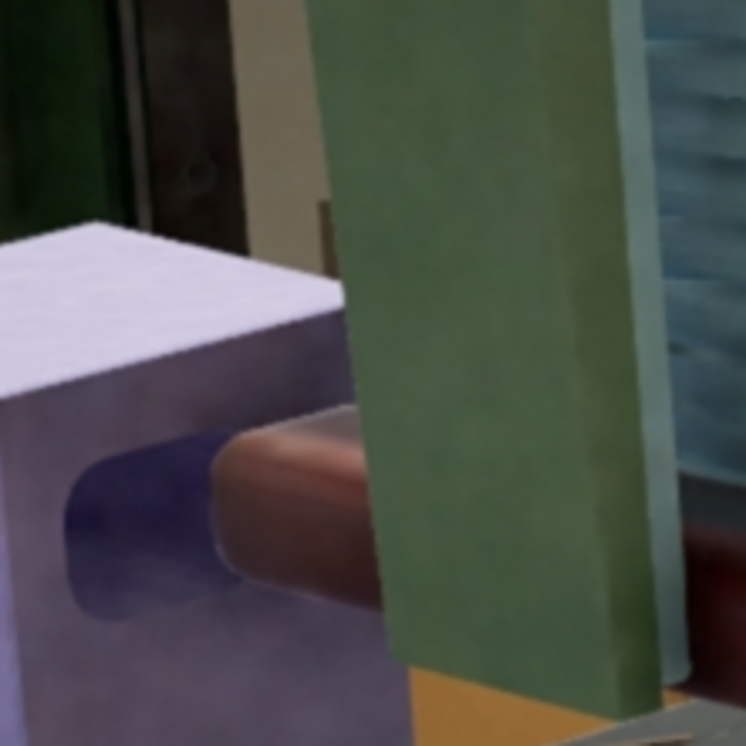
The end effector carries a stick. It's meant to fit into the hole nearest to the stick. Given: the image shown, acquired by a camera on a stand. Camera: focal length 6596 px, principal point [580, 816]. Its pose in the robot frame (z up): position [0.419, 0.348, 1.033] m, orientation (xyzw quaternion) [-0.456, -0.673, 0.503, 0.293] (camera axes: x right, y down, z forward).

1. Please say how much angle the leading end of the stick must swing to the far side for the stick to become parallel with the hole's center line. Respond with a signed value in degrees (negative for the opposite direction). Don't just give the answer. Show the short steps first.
If it were straight, the stick would be seen about 39° from end-on
It's seen about 38° from end-on
Its rear end leans 39 - 38 = 1° to the near side, so its leading end points to the far side
Answer: -1
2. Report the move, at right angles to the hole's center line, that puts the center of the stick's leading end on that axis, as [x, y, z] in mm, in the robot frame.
[6.7, -3.2, -1.8]
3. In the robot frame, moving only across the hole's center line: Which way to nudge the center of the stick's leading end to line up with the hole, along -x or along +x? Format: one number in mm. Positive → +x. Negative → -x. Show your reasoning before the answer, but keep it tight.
Move toward the bottom of the picture ≈ 4.9 mm, along [0.40, -0.19, -0.90]
Move to the far side ≈ -5.9 mm, along [-0.81, 0.39, -0.44]
x: 4.9 × 0.4 + -5.9 × -0.81 = 6.7 mm
Answer: +6.7
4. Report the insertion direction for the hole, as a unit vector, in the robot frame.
[-0.44, -0.90, 0.00]
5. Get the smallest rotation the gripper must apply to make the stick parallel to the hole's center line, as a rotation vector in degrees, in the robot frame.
[-2, 1, 0]
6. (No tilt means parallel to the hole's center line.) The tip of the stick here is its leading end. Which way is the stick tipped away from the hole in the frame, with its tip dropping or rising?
dropping
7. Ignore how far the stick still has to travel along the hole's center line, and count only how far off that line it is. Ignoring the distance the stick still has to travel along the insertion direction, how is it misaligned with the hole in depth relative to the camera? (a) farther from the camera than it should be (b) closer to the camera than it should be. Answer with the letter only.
a
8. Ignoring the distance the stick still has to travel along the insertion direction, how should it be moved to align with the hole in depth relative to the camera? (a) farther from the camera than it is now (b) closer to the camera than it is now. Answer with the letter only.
b
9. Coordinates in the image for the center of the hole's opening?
[165, 525]
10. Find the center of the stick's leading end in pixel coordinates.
[279, 486]
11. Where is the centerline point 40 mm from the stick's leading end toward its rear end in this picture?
[645, 573]
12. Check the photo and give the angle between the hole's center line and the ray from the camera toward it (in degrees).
38°
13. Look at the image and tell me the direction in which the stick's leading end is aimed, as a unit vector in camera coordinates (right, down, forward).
[-0.63, -0.18, 0.75]
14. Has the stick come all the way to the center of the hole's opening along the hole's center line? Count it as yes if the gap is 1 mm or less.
no
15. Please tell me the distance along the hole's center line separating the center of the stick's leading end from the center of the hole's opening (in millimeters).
3.7 mm
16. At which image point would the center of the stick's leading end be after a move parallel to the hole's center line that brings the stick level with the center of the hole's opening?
[247, 476]
